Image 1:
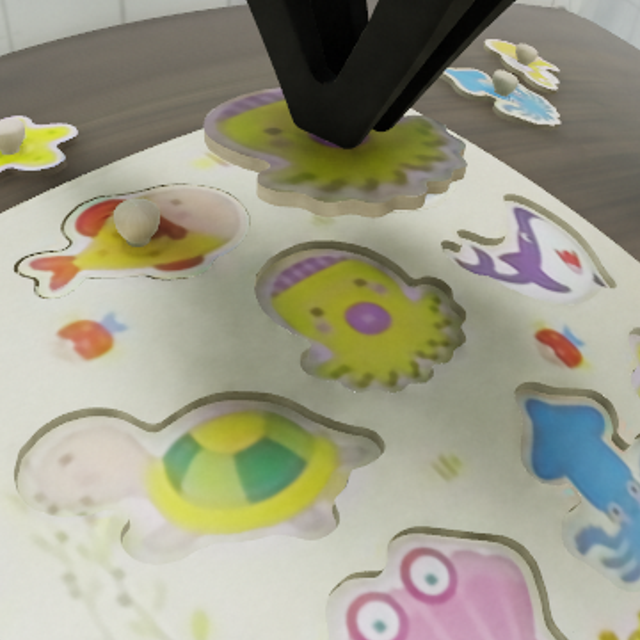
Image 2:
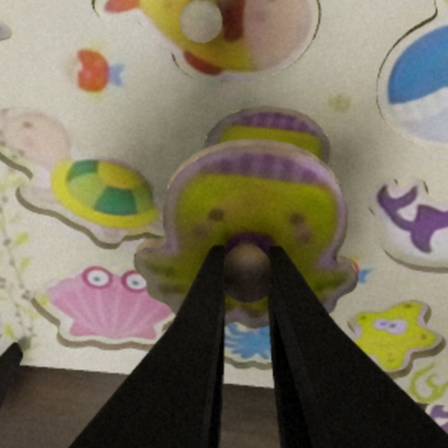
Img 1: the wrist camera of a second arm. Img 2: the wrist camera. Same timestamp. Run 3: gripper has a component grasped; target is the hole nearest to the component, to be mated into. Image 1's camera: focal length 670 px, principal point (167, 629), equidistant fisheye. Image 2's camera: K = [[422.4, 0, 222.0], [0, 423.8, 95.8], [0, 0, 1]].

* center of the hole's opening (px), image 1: (365, 309)
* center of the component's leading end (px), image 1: (336, 149)
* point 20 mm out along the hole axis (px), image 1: (382, 253)
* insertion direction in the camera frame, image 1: [0.01, 0.34, 0.94]
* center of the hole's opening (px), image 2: (263, 180)
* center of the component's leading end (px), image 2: (248, 242)
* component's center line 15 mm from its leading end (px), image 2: (251, 285)
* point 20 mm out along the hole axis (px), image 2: (268, 215)
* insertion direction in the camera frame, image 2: [0.00, -0.40, 0.91]
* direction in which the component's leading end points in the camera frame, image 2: [0.02, -0.33, 0.94]
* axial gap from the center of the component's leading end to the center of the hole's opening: 4.74 cm
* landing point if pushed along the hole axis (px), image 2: (241, 149)
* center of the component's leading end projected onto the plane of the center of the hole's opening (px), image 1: (307, 298)
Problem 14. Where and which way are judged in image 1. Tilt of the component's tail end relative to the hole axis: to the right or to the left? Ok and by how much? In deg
left, 4 degrees
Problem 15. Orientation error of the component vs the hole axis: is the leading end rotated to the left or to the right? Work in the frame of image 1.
right
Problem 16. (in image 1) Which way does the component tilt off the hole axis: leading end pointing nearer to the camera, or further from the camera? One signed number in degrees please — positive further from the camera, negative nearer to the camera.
-1
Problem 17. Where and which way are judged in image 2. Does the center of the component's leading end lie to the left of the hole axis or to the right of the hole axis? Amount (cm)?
left, 0.69 cm
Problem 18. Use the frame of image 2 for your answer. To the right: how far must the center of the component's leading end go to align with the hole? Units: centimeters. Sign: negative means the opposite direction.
0.69
